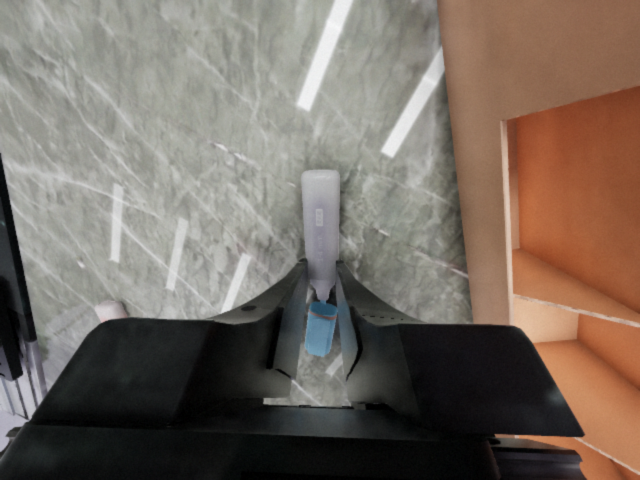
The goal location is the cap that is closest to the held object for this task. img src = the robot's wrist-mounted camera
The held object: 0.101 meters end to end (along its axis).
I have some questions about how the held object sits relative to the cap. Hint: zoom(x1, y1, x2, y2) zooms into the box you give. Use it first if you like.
zoom(270, 250, 370, 350)
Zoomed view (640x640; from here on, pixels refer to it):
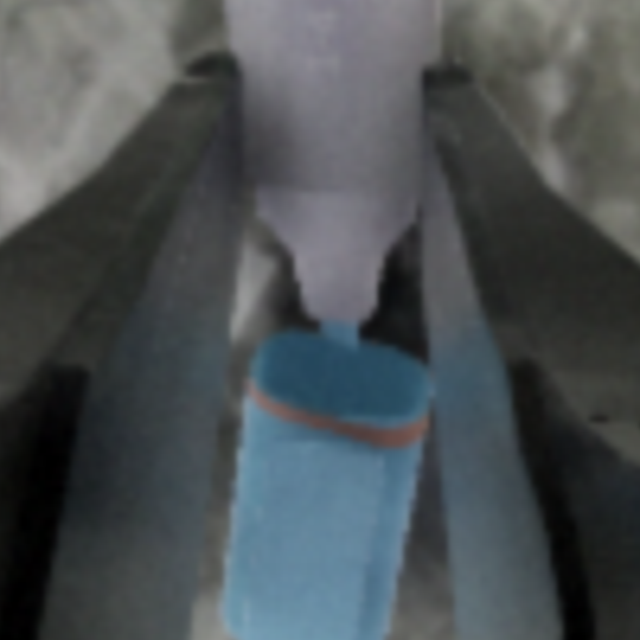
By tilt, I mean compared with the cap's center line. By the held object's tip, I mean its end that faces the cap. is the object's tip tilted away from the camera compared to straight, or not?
yes
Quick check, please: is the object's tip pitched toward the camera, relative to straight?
No
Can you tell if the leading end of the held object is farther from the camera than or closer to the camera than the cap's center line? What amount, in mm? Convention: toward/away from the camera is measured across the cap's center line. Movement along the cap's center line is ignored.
0.2 mm closer
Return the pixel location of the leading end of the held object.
(347, 344)
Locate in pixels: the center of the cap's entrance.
(342, 375)
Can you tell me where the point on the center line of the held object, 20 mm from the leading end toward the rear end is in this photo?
(345, 213)
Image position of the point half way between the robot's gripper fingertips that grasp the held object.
(332, 21)
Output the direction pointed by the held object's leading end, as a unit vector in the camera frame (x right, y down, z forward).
[0.02, 0.91, 0.41]
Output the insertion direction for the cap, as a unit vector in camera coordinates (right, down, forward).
[-0.12, 0.92, 0.38]
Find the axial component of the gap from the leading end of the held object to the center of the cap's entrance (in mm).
5.1
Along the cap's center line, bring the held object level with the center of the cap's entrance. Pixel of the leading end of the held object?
(342, 376)
